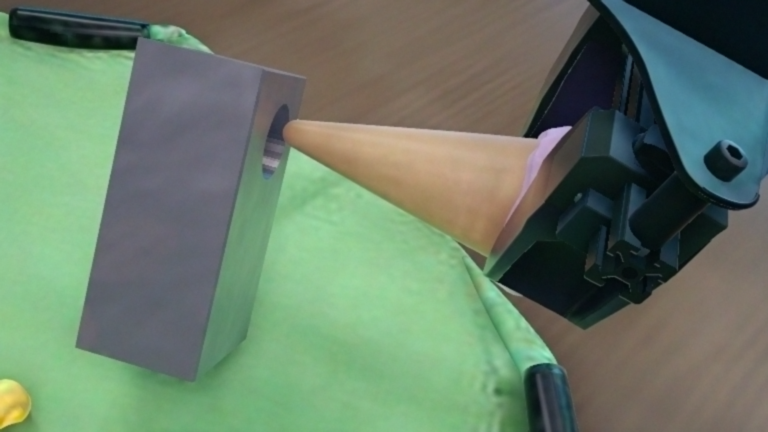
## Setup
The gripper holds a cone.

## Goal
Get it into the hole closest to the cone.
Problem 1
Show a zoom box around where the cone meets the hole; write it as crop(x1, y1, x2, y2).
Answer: crop(210, 0, 510, 300)
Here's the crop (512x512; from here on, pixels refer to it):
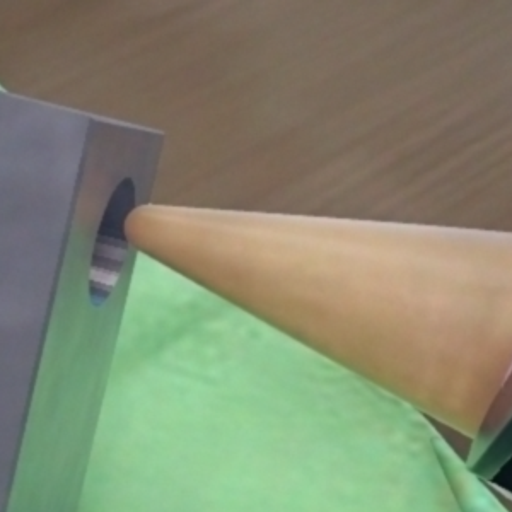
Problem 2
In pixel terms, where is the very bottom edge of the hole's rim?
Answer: (96, 307)
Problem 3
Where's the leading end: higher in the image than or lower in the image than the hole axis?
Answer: Higher
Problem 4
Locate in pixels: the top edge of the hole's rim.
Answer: (129, 177)
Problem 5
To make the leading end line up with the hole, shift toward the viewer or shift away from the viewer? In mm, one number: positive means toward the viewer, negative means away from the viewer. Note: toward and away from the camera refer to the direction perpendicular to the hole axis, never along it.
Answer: -1.5
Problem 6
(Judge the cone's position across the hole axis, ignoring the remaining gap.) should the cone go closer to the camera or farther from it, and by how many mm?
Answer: farther from the camera, 1.5 mm
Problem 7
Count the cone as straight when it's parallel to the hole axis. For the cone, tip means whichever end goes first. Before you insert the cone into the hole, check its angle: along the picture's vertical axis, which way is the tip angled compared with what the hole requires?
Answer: Up
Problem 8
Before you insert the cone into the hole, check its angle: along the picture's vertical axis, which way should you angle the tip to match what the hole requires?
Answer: Down
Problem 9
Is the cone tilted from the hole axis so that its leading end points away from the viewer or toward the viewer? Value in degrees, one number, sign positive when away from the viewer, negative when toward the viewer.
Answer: -2
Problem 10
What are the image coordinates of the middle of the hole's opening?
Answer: (112, 242)
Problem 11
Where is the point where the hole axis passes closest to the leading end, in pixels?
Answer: (122, 245)
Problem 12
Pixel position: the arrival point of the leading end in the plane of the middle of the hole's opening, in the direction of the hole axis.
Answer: (116, 219)
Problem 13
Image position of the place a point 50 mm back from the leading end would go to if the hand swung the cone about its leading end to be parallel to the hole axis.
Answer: (485, 315)
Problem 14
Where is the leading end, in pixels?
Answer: (125, 221)
